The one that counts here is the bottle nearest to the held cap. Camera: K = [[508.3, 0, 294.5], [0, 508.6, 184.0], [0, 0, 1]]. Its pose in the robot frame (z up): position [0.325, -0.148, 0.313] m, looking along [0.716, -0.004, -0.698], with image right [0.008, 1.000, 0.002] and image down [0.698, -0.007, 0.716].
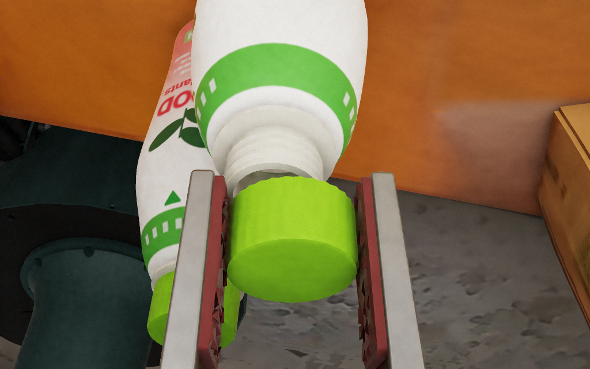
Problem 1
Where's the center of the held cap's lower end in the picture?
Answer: (291, 216)
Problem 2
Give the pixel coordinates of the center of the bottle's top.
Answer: (273, 197)
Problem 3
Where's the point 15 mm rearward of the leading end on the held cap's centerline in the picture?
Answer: (291, 269)
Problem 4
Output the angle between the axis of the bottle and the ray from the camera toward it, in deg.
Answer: 47°
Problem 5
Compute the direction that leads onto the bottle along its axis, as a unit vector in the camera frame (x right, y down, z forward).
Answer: [0.00, -0.72, 0.70]
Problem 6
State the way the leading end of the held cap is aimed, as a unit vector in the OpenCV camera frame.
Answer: [-0.01, -0.78, 0.63]
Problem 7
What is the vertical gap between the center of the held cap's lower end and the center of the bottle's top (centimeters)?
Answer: 0.65 cm
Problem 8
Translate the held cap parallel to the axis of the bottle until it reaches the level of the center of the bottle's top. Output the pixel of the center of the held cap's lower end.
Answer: (291, 197)
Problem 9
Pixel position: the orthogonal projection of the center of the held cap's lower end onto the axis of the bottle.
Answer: (272, 216)
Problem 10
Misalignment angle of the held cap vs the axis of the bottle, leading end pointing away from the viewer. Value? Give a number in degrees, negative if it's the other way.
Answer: -5
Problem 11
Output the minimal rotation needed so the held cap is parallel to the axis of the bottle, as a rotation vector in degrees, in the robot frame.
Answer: [0, -5, 0]
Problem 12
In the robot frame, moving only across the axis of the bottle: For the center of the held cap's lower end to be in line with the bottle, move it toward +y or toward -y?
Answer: -y
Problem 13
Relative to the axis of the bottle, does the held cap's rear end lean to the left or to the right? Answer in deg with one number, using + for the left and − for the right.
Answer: -1
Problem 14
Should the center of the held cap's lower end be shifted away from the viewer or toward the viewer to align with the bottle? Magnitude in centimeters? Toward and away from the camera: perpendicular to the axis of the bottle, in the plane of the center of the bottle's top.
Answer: Away, 0.02 cm
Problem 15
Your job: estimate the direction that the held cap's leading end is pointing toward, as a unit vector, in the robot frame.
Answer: [-0.10, -0.01, -1.00]
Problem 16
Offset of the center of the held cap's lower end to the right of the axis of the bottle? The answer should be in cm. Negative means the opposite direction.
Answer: 0.48
